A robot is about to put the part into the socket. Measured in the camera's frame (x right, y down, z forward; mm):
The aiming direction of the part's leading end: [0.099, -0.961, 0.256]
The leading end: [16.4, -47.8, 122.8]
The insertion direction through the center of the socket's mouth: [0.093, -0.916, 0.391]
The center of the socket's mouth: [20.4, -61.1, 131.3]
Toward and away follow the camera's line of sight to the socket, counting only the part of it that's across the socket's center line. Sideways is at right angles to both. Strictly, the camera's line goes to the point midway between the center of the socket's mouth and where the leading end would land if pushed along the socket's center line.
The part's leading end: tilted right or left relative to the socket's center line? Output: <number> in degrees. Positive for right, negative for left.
1
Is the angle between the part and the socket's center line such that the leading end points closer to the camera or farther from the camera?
Closer
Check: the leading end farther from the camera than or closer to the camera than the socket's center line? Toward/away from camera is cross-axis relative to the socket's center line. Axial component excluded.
Closer
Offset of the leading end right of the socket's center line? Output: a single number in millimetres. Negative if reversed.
-2
